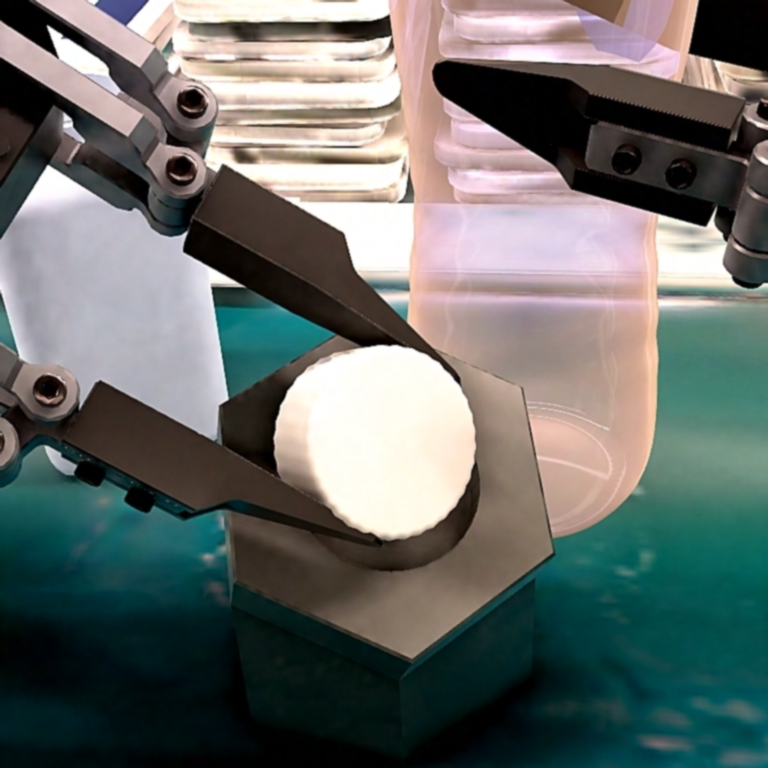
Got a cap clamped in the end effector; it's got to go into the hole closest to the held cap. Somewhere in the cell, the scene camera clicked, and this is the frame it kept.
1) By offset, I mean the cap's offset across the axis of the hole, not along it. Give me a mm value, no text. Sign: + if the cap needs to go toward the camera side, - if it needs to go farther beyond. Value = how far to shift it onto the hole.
1

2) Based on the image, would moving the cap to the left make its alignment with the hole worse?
Yes

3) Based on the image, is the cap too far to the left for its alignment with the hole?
Yes

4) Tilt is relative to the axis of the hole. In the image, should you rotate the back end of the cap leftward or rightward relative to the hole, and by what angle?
Leftward, 27°

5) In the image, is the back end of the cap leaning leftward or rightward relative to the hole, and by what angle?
Rightward, 27°

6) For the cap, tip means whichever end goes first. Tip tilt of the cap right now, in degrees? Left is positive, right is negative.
+27°

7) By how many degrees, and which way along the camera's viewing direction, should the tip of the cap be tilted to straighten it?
12° toward the camera

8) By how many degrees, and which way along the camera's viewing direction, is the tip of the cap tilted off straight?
12° away from the camera
